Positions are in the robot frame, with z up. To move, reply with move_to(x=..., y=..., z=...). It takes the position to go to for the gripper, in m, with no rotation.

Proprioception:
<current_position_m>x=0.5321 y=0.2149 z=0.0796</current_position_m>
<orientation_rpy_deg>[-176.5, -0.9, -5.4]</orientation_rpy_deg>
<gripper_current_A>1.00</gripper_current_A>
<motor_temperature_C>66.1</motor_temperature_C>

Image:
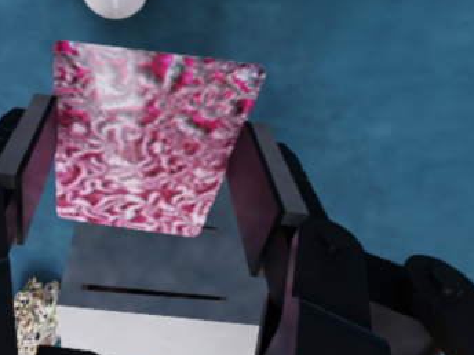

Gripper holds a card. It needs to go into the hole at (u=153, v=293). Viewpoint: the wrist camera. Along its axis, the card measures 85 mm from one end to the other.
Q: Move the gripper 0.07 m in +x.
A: move_to(x=0.6021, y=0.2149, z=0.0796)
